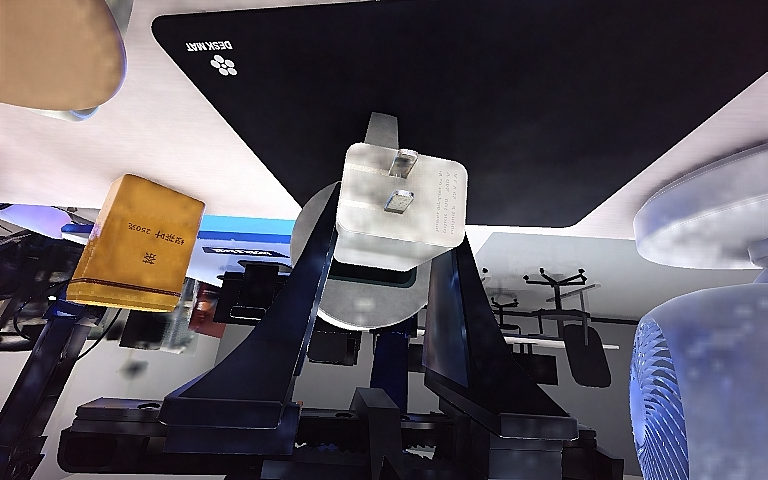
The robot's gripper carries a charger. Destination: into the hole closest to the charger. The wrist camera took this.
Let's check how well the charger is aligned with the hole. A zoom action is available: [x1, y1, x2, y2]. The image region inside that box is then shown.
[240, 130, 490, 380]
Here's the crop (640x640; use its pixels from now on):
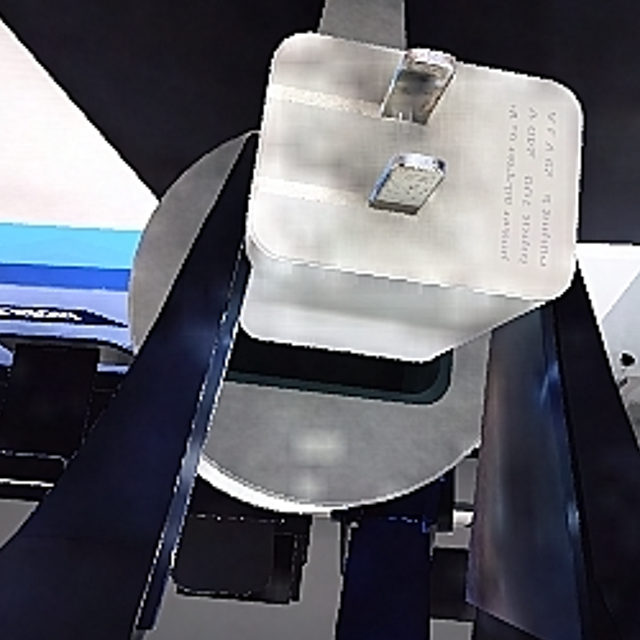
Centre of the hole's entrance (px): [336, 298]
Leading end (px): [349, 277]
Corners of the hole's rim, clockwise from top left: [235, 201], [448, 236], [439, 397], [209, 368]
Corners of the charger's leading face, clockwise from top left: [257, 189], [454, 222], [441, 366], [234, 337]
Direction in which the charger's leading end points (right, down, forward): [-0.17, 0.22, 0.96]
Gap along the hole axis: 8 mm
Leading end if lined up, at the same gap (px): [343, 288]
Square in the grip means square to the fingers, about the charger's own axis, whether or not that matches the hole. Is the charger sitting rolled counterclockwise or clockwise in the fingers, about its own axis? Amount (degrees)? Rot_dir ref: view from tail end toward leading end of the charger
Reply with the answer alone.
0°
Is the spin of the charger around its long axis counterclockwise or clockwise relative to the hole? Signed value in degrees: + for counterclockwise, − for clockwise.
-1
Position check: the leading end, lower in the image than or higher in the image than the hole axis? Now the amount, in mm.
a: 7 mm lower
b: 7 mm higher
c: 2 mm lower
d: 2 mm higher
d
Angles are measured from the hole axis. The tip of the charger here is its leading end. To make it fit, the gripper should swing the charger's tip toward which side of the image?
Left
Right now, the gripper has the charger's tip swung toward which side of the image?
Right
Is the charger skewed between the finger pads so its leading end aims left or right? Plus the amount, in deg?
Right, 1°
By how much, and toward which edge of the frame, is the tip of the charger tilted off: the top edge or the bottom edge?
5° toward the top edge
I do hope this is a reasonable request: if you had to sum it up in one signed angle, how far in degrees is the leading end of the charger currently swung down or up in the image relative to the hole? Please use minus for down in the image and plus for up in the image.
+5°
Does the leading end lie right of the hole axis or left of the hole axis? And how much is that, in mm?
Right, 1 mm
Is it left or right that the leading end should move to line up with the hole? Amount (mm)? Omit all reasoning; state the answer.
Left, 1 mm
